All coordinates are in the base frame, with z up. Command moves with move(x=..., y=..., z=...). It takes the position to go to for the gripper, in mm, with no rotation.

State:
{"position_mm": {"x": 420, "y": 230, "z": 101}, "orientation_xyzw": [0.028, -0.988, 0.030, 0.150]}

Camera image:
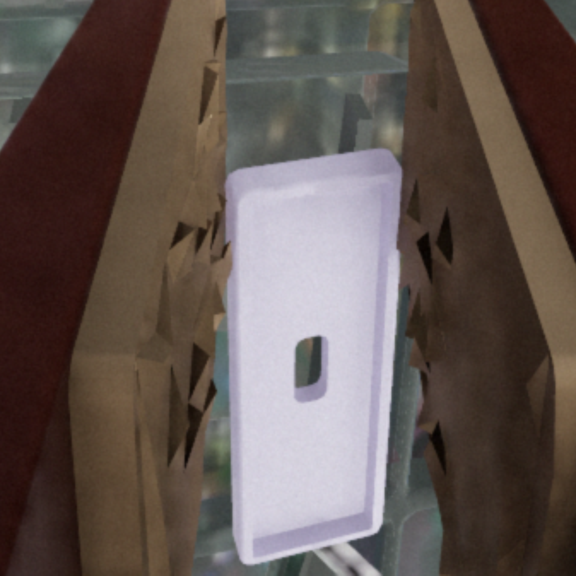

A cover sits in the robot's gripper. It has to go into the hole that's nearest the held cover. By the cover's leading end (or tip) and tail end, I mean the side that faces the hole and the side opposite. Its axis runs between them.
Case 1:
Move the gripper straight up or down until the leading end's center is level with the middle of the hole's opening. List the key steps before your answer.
Now at {"x": 420, "y": 230, "z": 101}
Move by {"x": 0, "y": 0, "z": -4}
x: 420 + 0 = 420
y: 230 + 0 = 230
z: 101 - 4 = 97
=> move(x=420, y=230, z=97)
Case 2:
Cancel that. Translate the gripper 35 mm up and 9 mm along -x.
move(x=411, y=230, z=136)
